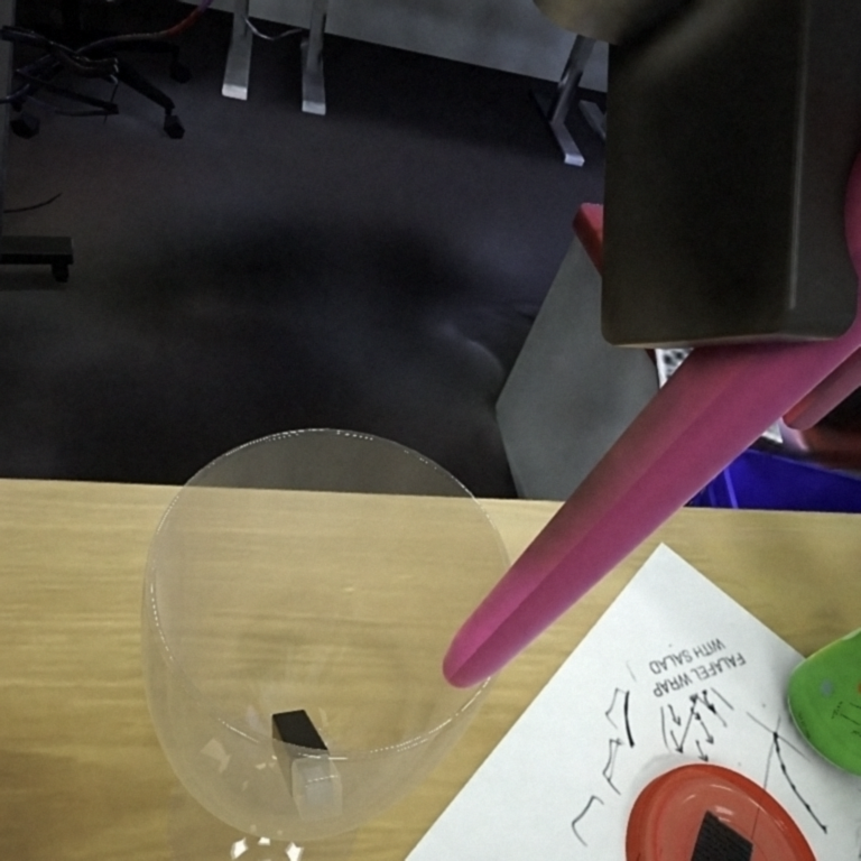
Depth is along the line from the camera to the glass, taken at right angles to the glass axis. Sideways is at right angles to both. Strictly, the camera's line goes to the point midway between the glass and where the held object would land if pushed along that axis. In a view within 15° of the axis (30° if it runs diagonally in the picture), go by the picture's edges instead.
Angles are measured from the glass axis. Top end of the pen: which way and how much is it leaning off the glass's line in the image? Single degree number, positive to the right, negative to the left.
3°
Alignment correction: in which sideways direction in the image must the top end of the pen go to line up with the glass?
Left
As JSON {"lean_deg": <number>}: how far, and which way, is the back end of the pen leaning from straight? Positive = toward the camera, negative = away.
{"lean_deg": 4}
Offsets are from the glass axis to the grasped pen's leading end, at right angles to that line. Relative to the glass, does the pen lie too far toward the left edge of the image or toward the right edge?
It lies too far toward the right edge.
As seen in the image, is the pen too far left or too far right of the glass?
Too far right
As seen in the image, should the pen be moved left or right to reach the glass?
Left
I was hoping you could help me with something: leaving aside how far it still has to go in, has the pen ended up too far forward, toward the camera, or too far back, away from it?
forward
